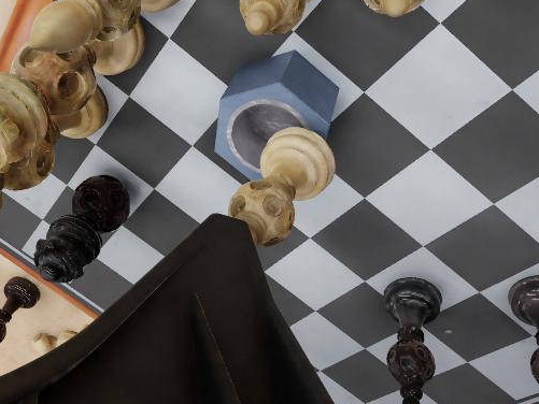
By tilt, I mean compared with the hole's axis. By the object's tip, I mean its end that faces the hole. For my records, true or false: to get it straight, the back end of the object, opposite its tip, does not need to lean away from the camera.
False
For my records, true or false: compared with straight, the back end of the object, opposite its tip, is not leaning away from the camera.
True
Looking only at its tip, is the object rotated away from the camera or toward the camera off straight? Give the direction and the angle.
Away from the camera, 5.0°
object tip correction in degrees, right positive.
-10.5
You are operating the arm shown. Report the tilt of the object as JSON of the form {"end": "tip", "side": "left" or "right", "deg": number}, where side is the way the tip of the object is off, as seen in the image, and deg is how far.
{"end": "tip", "side": "right", "deg": 10.5}
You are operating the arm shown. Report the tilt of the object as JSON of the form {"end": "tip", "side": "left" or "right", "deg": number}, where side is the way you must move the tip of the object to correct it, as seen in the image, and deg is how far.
{"end": "tip", "side": "left", "deg": 10.5}
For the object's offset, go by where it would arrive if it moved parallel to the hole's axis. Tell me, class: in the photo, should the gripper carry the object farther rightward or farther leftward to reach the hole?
It should carry it farther leftward.
